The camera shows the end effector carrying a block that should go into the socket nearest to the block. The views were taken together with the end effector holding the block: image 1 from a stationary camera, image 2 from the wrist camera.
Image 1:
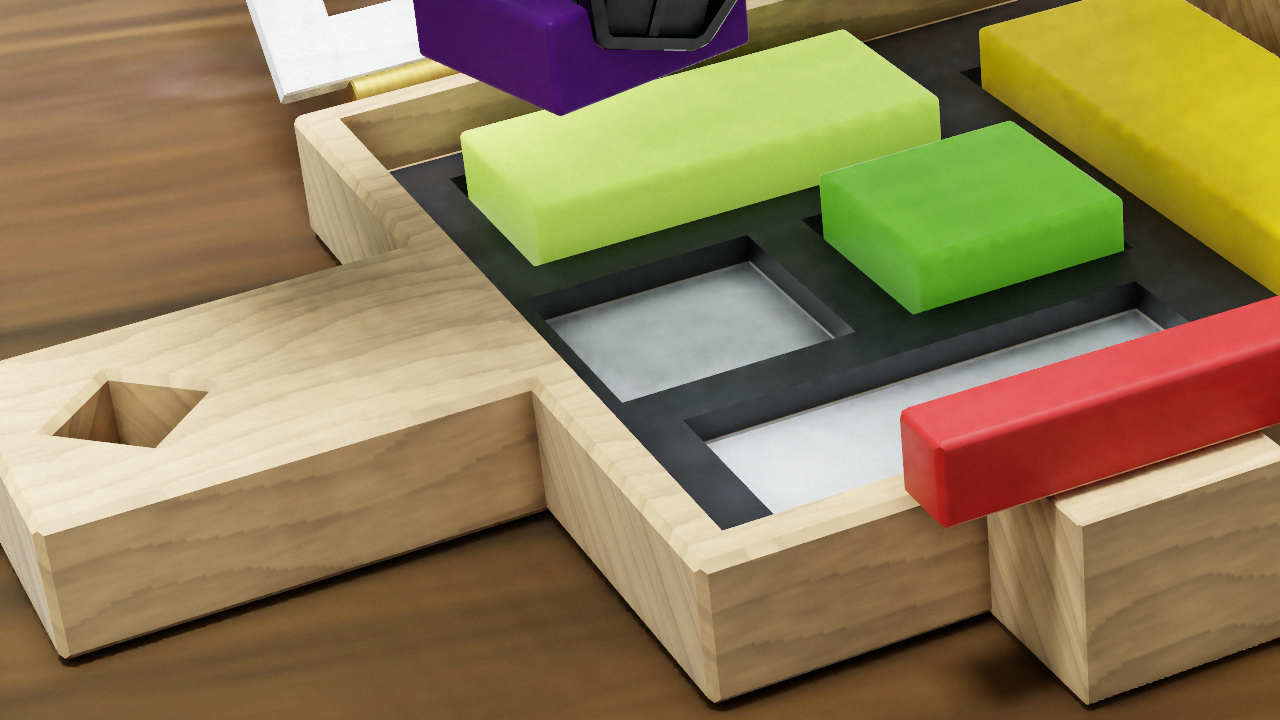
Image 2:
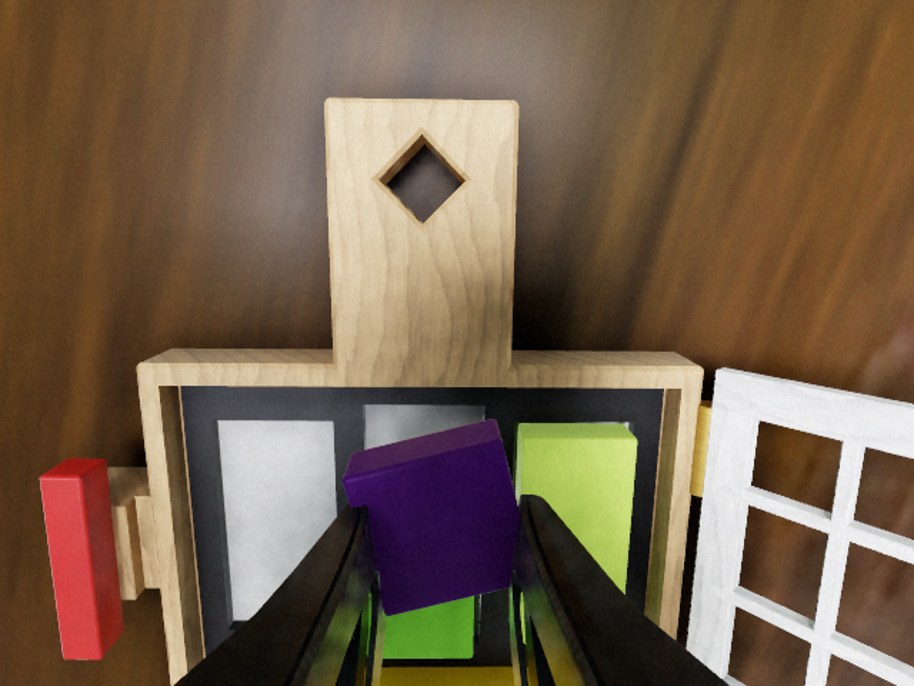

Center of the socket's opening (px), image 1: (687, 315)
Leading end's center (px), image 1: (583, 50)
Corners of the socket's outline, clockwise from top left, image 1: (523, 299), (747, 234), (857, 332), (621, 403)
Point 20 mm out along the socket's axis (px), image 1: (671, 162)
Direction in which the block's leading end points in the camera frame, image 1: [0.09, 0.88, 0.46]
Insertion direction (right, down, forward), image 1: [0.10, 0.87, 0.48]
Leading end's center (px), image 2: (441, 500)
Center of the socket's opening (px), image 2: (424, 462)
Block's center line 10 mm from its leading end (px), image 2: (441, 529)
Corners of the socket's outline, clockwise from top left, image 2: (362, 404), (485, 404), (482, 516), (365, 516)
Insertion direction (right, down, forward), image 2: [-0.02, -0.21, 0.98]
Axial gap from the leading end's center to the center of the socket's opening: 34.4 mm
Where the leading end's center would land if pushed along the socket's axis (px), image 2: (442, 433)
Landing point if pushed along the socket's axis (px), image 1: (614, 316)

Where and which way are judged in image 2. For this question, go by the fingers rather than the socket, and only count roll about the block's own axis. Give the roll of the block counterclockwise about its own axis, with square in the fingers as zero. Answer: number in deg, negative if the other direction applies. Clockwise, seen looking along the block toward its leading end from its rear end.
13.3

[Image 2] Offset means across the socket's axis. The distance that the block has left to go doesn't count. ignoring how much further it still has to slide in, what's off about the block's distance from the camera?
it's too close

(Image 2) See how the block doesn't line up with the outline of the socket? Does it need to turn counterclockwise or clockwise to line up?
clockwise

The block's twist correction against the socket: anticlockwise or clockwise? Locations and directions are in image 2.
The twist correction is clockwise.

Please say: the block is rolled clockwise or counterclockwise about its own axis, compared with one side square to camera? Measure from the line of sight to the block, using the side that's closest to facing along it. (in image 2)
Counterclockwise

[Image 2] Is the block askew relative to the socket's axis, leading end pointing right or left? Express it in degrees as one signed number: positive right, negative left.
-0.9

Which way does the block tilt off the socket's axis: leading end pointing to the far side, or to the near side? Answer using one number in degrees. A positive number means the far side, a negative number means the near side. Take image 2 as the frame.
-0.8

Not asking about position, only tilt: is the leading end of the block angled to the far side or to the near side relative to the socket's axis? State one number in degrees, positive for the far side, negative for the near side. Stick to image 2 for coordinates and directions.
-0.8

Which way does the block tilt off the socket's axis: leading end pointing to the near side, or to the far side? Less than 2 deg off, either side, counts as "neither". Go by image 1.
neither
